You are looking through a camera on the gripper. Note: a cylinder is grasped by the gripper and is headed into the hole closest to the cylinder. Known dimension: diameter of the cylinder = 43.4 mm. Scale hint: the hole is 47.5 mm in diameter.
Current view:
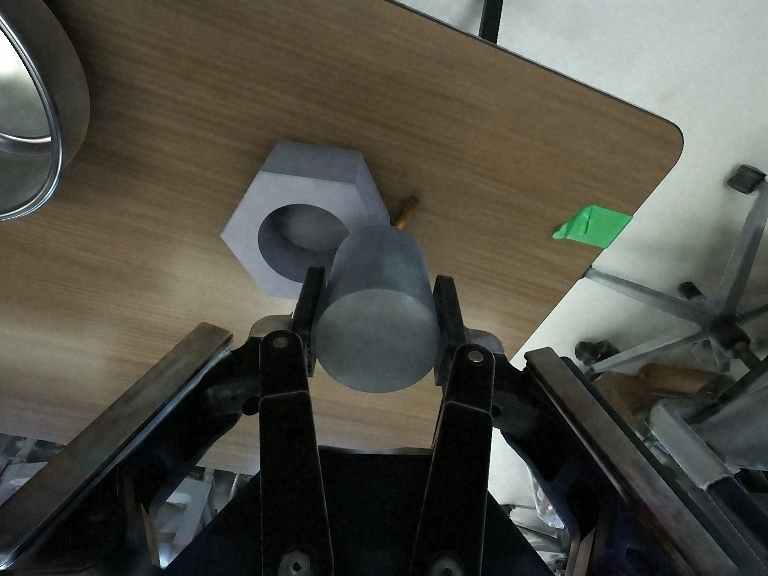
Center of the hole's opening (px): (306, 247)
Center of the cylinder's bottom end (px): (379, 267)
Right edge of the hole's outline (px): (353, 255)
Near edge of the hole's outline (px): (310, 204)
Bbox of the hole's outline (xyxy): [257, 204, 353, 283]
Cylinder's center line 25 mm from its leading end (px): (378, 292)
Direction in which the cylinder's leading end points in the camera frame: [0.00, -0.47, 0.88]
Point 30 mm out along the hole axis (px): (294, 284)
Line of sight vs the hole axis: 35°
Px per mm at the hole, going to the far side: 1.7
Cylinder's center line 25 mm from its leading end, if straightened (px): (378, 302)
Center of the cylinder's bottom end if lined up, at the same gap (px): (301, 262)
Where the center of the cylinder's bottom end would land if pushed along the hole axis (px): (380, 252)

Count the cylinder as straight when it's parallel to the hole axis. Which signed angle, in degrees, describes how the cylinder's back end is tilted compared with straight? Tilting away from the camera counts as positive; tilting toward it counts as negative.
-11°

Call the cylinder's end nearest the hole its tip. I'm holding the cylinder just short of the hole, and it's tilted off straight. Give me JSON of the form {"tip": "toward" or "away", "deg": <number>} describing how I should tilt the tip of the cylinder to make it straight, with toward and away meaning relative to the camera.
{"tip": "toward", "deg": 11}

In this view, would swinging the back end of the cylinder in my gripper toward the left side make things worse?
Yes

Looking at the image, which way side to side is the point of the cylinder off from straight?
Right
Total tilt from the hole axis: 11°
